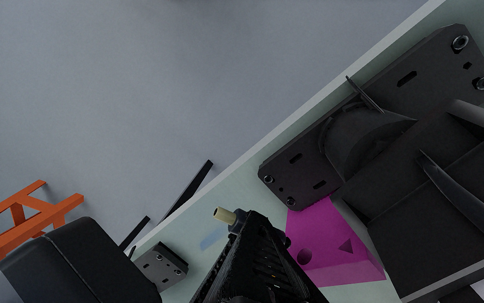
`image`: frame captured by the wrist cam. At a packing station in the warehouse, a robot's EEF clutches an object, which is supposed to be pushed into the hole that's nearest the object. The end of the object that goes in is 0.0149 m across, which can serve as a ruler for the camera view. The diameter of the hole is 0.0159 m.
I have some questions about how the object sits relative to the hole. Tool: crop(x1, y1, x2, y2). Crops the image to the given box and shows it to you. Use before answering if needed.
crop(250, 203, 350, 303)
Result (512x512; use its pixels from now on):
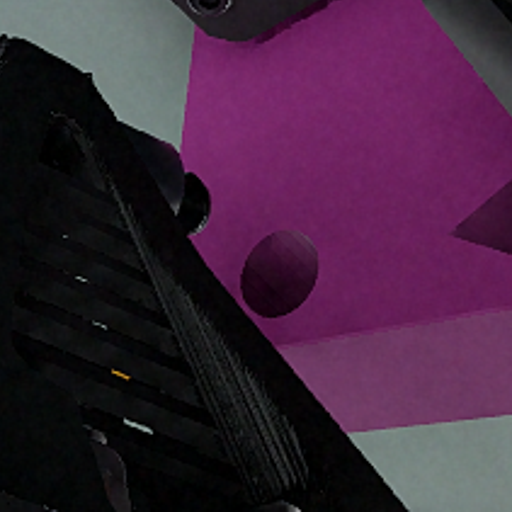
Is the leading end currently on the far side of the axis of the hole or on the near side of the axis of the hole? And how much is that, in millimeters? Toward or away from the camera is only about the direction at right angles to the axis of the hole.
9 mm to the near side
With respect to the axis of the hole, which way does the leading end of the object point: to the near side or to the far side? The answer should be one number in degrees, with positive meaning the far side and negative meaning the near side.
+1.8
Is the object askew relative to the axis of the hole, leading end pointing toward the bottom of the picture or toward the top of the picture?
up
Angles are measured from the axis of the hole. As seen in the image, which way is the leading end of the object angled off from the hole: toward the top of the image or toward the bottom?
top
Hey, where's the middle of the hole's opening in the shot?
[278, 272]
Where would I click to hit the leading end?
[195, 208]
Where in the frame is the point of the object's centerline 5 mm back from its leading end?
[170, 197]
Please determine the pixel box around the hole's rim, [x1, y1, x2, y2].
[240, 229, 318, 317]
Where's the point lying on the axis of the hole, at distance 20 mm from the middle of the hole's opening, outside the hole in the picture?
[207, 201]
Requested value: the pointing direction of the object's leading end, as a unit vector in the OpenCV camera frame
[0.84, 0.47, 0.26]
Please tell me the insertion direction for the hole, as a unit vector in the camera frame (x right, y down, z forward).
[0.67, 0.71, 0.19]
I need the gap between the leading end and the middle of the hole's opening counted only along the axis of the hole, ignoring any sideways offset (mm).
28
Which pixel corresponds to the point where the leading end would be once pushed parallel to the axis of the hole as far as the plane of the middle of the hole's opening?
[303, 315]
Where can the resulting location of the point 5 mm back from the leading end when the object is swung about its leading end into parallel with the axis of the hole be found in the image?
[175, 189]
